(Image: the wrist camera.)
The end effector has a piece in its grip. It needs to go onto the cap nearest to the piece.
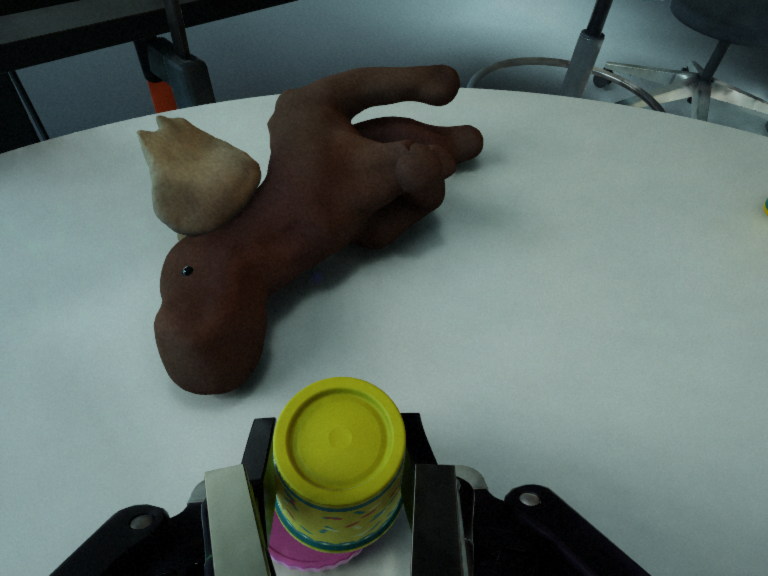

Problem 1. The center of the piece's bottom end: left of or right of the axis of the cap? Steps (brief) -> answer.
Bottom at (339, 480), cap at (316, 492)
Gap along the axis ≈ 16.7 mm
Pushed straight on, it lands at (339, 498)
Its miss has a component of 23.1 px right
Scale that way ≈ 2.67 px/mm
Offset = 23.1 / 2.67 = 8.7 mm
Answer: Right
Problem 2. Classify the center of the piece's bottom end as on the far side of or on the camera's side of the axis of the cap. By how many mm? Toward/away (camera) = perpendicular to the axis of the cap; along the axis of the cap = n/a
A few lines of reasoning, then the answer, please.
Bottom at (339, 480), cap at (316, 492)
Gap along the axis ≈ 16.7 mm
Pushed straight on, it lands at (339, 498)
Its miss has a component of 6.7 px towards the camera
Scale that way ≈ 2.67 px/mm
Offset = 6.7 / 2.67 = 2.5 mm
Answer: Camera's side, 2.5 mm
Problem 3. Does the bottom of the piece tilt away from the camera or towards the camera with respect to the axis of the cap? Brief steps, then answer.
Bottom at (339, 480)
30 mm back along its center line: (340, 454)
If it were straight, that would be at (340, 443)
The difference has a component of 10.7 px towards the camera
At about 3.09 px/mm, that's 10.7 / 3.09 = 3.5 mm
Its back end leans asin(3.5 / 30) = 7° that way, so its bottom points away from the camera
Answer: Away
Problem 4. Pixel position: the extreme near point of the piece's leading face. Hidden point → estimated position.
(342, 554)
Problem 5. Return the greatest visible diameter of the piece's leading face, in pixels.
138 px
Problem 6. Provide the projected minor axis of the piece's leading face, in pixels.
132 px
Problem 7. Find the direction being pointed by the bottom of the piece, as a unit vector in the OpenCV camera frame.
[-0.07, 0.56, 0.82]
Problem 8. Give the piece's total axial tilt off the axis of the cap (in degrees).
7 degrees
